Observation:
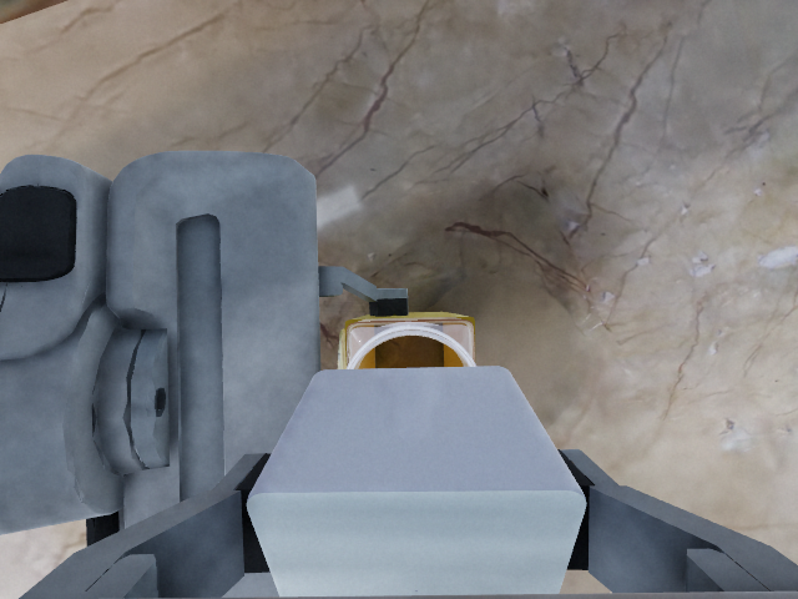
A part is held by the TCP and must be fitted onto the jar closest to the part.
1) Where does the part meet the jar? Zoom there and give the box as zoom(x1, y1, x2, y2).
zoom(160, 169, 590, 599)
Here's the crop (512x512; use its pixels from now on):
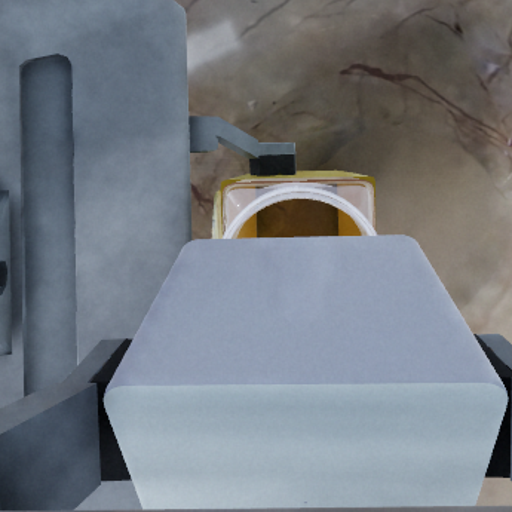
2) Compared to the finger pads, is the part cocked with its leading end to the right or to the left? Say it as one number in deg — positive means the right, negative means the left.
1
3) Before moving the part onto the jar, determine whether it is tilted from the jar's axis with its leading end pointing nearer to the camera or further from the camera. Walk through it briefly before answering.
Leading end at [301, 323]
30 mm back along its center line: [304, 468]
If it were straight, that would be at [305, 400]
The difference has a component of 80.2 px further from the camera
At about 6.12 px/mm, that's 80.2 / 6.12 = 13.1 mm
Its back end leans asin(13.1 / 30) = 26° that way, so its leading end points nearer to the camera
Answer: Nearer
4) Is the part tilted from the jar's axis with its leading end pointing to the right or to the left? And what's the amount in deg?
1° right
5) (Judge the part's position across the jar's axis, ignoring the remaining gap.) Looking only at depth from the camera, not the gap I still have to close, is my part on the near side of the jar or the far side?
It's on the far side.
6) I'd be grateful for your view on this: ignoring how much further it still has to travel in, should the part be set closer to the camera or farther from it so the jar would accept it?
closer
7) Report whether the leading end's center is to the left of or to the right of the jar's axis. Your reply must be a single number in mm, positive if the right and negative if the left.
-0.5
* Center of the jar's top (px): [300, 278]
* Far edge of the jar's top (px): [305, 366]
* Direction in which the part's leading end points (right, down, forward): [0.02, -0.42, 0.91]
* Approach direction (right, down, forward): [0.02, 0.02, 1.00]
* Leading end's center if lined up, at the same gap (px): [302, 297]
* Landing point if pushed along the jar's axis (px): [300, 301]
